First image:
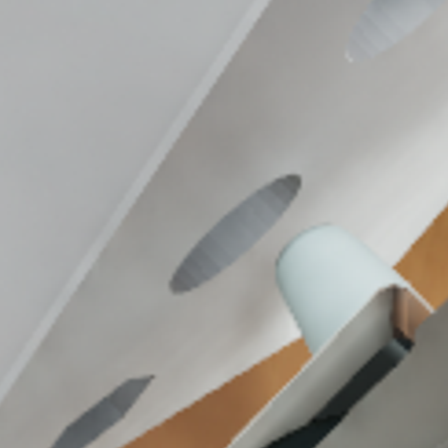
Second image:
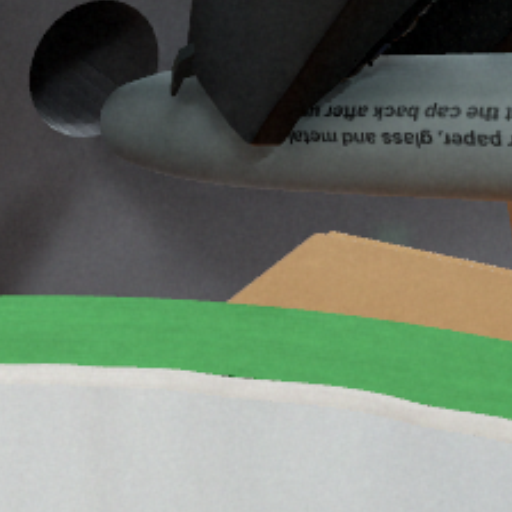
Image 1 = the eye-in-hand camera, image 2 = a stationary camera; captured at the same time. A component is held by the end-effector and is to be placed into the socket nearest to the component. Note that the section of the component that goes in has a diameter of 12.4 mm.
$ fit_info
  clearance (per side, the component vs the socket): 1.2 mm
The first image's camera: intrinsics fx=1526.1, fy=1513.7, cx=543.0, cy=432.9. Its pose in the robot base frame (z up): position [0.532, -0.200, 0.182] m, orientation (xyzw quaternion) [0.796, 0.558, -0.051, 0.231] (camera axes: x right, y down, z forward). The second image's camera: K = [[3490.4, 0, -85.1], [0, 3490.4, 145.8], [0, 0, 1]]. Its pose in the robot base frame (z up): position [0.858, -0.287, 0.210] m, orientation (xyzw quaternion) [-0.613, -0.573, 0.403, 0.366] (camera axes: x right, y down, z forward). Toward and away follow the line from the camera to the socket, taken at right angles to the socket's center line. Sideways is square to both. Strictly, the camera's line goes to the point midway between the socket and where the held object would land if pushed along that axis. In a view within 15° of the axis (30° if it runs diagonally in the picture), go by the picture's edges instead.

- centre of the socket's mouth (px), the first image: [236, 234]
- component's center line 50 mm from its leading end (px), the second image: [401, 125]
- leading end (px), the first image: [304, 247]

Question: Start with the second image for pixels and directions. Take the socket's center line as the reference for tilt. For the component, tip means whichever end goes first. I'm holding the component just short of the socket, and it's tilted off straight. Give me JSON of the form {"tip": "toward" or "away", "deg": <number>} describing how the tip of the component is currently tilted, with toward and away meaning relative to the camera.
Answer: {"tip": "away", "deg": 10}

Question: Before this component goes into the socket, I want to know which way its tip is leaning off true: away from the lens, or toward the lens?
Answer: Away from the lens
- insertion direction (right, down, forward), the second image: [-0.41, -0.34, 0.84]

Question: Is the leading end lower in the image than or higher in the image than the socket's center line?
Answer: lower
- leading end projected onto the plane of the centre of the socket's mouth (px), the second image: [108, 109]
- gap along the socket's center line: 4.0 mm
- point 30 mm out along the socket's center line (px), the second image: [237, 171]
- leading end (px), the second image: [126, 122]
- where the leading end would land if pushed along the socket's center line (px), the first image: [273, 213]
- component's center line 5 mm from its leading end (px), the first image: [335, 287]
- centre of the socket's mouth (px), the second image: [94, 68]

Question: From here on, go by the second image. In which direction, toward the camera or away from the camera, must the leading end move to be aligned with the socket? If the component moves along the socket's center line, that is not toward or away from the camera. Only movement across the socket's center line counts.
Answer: toward
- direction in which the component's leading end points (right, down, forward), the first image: [-0.59, -0.74, 0.33]

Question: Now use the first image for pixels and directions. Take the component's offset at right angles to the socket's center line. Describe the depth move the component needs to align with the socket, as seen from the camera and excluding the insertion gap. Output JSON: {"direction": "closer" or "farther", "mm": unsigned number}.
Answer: {"direction": "closer", "mm": 3.6}
